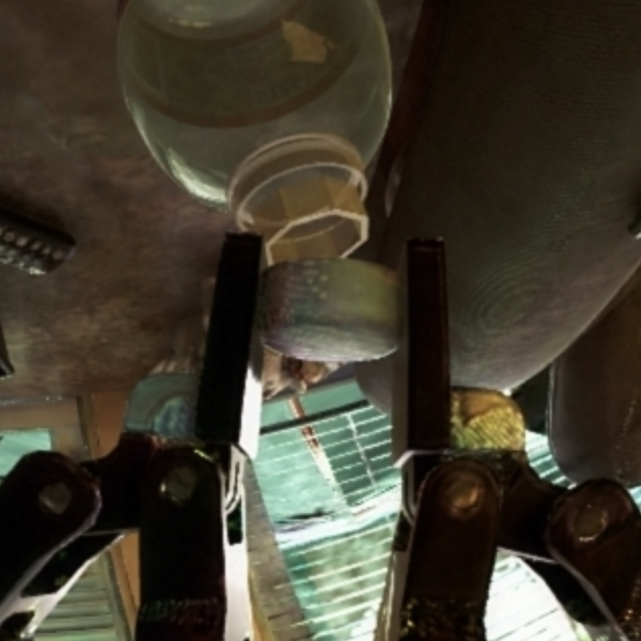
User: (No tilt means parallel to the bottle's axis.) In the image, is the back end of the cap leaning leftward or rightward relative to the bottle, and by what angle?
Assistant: Leftward, 20°

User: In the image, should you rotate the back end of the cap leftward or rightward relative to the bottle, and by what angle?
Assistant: Rightward, 20°
